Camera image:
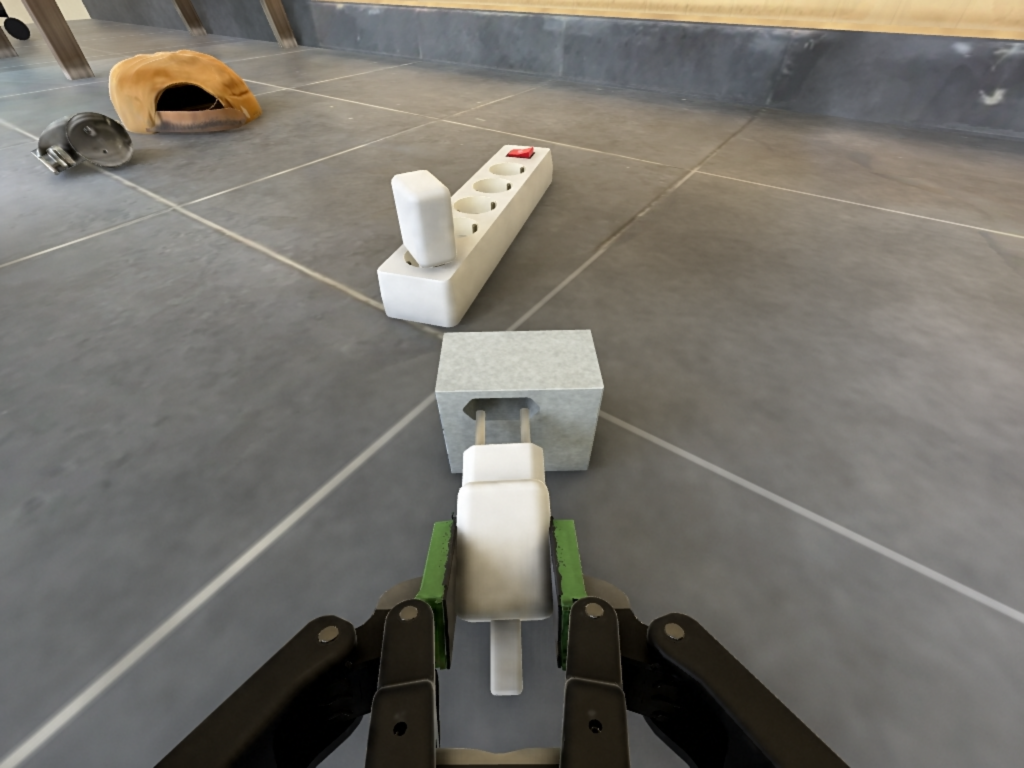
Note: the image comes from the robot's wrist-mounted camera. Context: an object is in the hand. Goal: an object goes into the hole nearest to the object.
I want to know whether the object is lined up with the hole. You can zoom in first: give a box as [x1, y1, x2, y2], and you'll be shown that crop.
[270, 278, 760, 768]
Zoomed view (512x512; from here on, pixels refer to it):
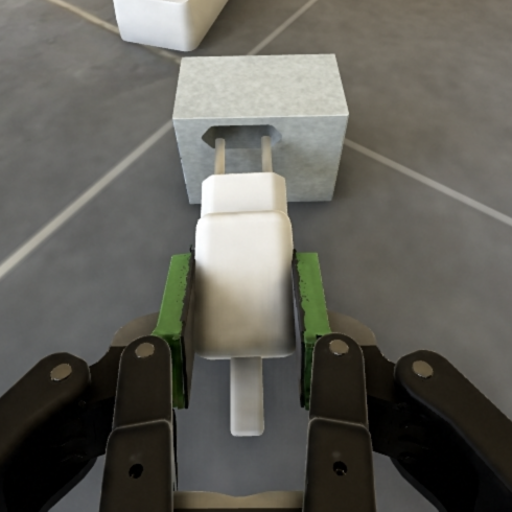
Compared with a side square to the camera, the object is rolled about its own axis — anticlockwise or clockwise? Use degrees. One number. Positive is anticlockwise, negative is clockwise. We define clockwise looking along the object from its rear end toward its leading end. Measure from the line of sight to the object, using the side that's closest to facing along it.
4
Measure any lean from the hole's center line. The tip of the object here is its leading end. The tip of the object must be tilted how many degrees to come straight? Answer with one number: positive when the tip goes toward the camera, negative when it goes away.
-13°
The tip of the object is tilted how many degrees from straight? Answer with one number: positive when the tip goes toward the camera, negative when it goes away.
+13°
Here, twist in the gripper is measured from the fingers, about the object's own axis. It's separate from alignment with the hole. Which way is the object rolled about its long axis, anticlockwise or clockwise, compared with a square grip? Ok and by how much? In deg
Anticlockwise, 3°
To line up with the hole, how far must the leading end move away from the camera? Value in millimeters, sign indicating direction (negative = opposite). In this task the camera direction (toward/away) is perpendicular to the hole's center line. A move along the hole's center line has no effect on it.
0
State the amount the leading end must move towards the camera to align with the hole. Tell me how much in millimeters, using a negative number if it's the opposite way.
0
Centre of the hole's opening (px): [241, 137]
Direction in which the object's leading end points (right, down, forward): [-0.03, -0.85, 0.53]
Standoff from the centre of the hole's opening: 1 mm
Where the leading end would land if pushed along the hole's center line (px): [242, 137]
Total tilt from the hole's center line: 13°
